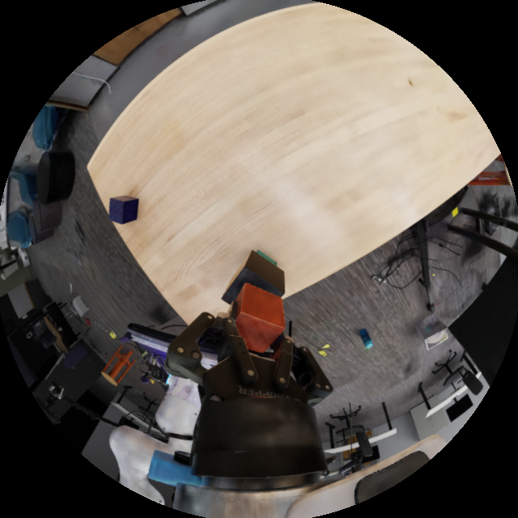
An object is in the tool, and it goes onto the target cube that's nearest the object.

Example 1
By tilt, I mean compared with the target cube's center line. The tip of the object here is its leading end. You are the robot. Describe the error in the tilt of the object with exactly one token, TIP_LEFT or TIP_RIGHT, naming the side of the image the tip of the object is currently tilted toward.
TIP_LEFT
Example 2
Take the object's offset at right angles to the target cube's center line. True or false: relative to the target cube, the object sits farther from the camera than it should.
False
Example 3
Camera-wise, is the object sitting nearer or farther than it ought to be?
nearer
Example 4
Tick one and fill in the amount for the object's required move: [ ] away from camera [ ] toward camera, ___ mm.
Away from camera, 7.8 mm
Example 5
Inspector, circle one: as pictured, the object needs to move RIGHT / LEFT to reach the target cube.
Left
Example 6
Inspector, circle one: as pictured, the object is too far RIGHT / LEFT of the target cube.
Right
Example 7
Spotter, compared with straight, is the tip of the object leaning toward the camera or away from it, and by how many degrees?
Toward the camera, 3°
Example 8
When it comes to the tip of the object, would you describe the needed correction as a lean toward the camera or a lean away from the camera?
Away
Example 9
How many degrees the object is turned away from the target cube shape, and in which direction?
8° counterclockwise
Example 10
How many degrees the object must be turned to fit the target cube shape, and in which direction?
8° clockwise
